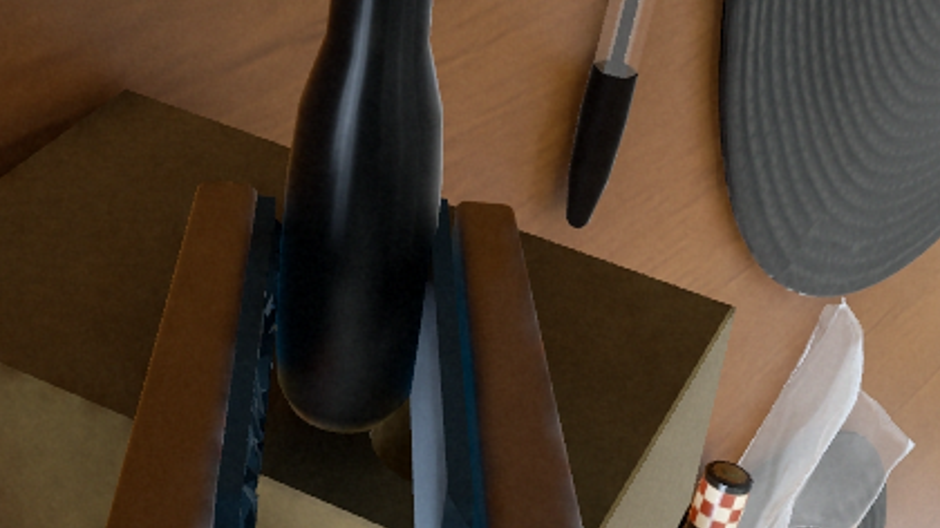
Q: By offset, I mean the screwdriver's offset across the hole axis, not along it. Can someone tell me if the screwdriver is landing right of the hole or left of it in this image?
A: It's landing left of it.
